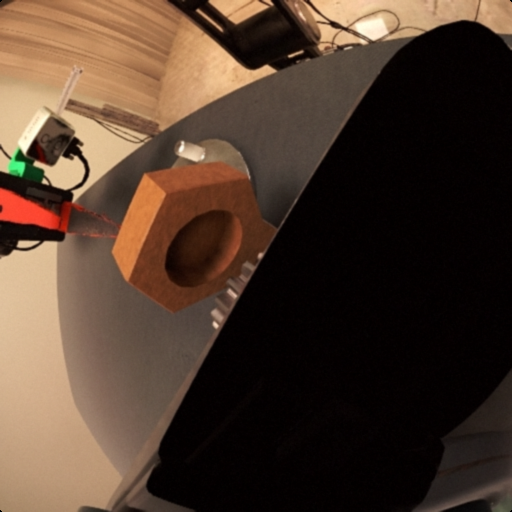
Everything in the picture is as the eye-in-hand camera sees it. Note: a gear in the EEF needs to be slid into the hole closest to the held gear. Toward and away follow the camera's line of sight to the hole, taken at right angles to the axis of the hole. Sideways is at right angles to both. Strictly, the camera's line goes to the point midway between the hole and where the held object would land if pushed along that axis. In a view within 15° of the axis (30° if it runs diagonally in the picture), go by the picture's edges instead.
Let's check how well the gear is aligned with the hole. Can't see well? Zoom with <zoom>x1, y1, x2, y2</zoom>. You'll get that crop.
<zoom>140, 160, 360, 380</zoom>
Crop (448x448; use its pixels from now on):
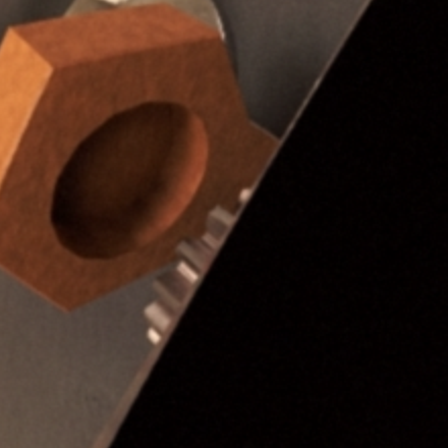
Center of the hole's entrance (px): (135, 186)
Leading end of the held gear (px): (221, 267)
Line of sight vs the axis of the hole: 50°
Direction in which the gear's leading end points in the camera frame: [-0.70, -0.54, 0.47]
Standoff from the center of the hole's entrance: 27 mm
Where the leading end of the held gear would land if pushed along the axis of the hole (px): (148, 196)
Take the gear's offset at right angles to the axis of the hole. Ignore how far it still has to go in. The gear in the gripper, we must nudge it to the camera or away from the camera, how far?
To the camera, 6 mm.
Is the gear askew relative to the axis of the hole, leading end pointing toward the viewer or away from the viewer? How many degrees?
Toward, 2°
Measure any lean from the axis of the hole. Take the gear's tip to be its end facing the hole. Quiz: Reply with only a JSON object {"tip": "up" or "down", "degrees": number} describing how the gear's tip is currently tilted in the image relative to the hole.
{"tip": "down", "degrees": 2}
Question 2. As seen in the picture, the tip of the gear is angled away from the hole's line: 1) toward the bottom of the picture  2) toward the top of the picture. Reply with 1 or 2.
1
